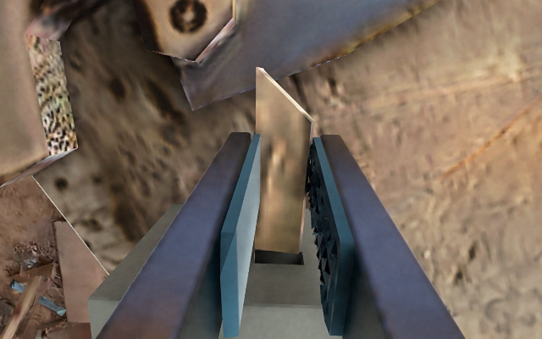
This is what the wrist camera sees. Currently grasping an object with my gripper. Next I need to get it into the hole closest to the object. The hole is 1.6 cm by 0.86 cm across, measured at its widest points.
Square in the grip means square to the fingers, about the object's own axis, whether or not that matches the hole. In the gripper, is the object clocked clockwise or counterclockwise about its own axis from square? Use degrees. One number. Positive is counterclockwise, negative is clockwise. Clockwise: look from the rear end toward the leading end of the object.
-11

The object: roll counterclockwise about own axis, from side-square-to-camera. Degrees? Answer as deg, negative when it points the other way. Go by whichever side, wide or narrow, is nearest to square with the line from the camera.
-11

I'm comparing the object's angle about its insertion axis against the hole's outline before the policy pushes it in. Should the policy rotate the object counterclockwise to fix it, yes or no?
Yes.

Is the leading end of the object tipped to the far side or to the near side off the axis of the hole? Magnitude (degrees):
0°

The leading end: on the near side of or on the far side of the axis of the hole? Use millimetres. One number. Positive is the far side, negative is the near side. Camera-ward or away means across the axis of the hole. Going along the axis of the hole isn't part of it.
-3.5

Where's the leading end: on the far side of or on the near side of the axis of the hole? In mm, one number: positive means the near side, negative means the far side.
3.5

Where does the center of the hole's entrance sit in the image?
(278, 257)

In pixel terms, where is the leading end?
(278, 246)

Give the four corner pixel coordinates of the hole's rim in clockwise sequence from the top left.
(254, 250), (302, 251), (304, 265), (253, 263)

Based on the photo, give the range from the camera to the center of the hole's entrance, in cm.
11.1 cm

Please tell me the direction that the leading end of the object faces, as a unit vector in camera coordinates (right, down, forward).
[-0.04, 0.97, 0.24]

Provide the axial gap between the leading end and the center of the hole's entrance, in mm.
5.5

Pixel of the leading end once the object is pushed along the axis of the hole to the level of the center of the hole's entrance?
(277, 262)
